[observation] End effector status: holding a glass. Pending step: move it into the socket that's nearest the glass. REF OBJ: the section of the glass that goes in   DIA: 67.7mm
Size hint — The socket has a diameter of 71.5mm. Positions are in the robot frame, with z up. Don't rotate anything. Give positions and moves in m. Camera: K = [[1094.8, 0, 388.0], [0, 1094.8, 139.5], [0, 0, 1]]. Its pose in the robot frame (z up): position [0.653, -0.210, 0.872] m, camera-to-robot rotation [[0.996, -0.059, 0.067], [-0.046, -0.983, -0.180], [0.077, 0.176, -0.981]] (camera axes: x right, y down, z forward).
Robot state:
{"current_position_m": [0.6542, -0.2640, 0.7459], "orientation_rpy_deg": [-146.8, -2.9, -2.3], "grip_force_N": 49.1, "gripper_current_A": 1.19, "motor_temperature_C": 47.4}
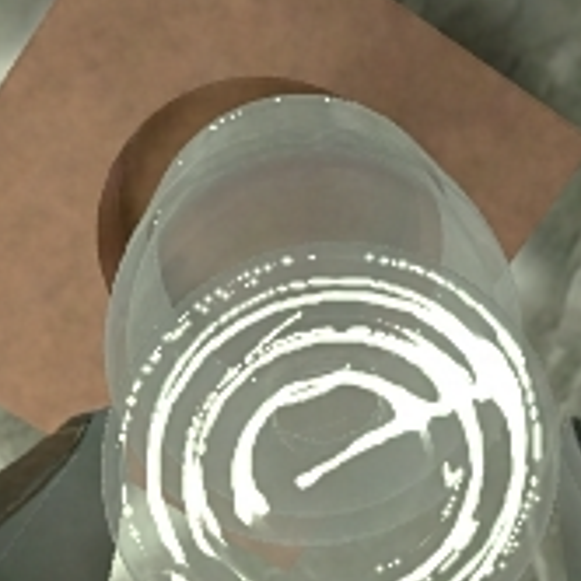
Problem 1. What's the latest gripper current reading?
1.19 A
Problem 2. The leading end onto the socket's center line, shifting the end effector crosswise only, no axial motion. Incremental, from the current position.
[-0.0091, 0.0023, 0.0000]
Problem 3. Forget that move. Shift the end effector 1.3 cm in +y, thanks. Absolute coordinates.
[0.6542, -0.2510, 0.7459]
